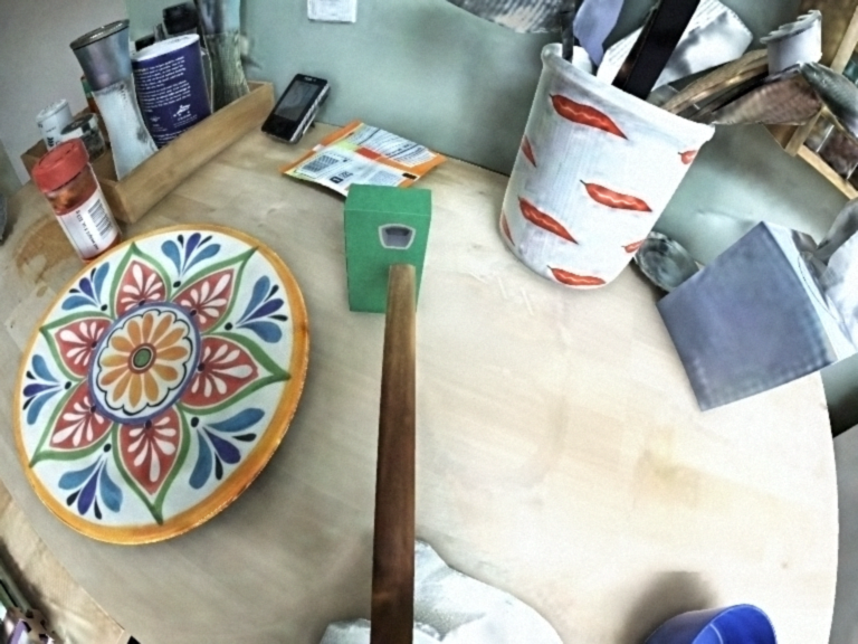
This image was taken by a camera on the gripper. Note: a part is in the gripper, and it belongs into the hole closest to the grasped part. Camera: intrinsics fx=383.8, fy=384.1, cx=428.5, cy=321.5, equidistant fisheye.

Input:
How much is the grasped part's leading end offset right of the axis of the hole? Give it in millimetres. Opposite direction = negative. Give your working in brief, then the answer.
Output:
Leading end at (402, 270), hole at (396, 236)
Gap along the axis ≈ 20.0 mm
Pushed straight in, it lands at (403, 246)
Its miss has a component of 8.1 px right
Scale that way ≈ 1.68 px/mm
Offset = 8.1 / 1.68 = 4.8 mm
Answer: 4.8
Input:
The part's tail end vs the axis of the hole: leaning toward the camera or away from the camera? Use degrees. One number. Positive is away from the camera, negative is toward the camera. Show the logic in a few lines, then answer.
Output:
If it were straight, the part would be seen about 47° from end-on
It's seen about 47° from end-on
Its tail end leans 47 - 47 = 0°
Answer: 0
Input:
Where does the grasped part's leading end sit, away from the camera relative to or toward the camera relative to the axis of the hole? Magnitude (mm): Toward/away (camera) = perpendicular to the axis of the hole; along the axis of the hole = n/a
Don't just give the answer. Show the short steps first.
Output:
Leading end at (402, 270), hole at (396, 236)
Gap along the axis ≈ 20.0 mm
Pushed straight in, it lands at (403, 246)
Its miss has a component of 8.9 px away from the camera
Scale that way ≈ 1.23 px/mm
Offset = 8.9 / 1.23 = 7.2 mm
Answer: away, 7.2 mm
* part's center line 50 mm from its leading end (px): (398, 345)
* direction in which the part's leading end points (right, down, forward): [-0.01, -0.82, 0.57]
